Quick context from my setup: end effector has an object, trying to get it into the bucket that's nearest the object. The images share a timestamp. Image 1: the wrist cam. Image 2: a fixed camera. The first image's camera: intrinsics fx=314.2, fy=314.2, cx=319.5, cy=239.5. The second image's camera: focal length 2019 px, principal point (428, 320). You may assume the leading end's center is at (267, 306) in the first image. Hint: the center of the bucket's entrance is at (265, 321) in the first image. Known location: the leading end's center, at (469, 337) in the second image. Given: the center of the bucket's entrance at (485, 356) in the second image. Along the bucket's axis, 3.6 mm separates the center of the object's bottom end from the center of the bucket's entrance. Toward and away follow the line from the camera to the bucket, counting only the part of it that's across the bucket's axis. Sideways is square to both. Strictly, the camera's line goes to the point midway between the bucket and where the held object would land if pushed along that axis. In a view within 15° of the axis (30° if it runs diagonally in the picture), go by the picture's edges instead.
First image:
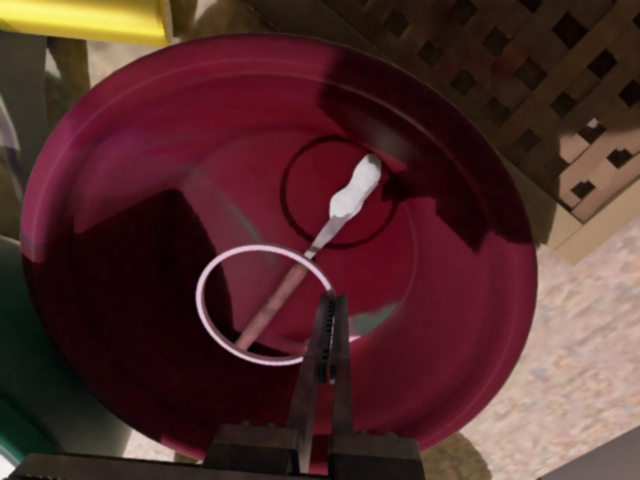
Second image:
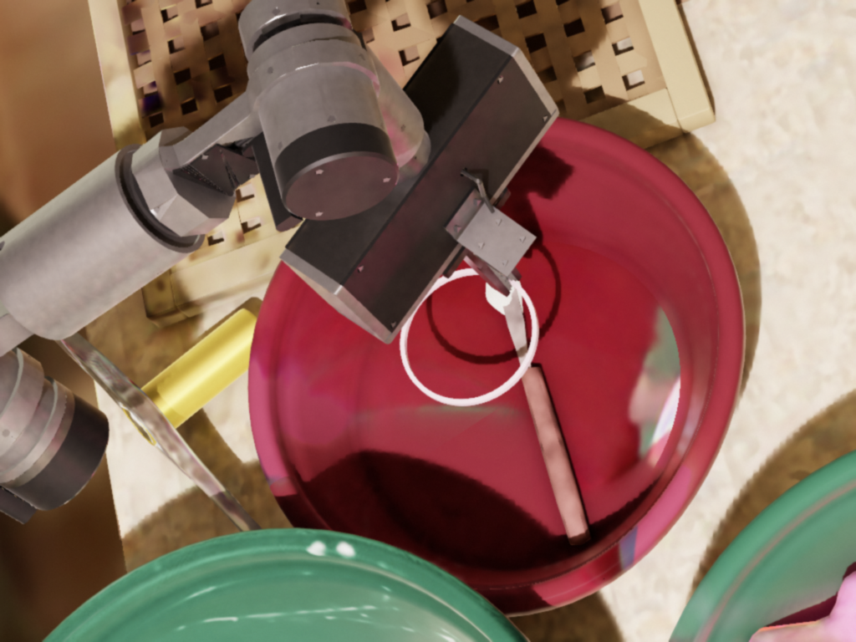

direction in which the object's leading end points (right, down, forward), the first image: [0.10, -0.40, 0.91]
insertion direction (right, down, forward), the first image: [0.08, -0.41, 0.91]
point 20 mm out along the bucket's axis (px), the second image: (475, 344)
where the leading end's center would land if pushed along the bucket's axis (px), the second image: (471, 339)
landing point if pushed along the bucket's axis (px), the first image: (269, 303)
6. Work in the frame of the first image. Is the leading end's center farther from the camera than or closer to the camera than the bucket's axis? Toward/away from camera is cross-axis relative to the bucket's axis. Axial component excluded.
closer
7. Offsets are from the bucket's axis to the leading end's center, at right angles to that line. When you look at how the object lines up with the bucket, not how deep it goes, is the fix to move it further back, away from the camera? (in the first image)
Yes
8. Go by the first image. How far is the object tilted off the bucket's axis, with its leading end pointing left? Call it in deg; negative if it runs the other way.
-1
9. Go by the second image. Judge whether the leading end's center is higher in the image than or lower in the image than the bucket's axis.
higher
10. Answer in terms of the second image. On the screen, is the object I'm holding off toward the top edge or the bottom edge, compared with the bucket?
top
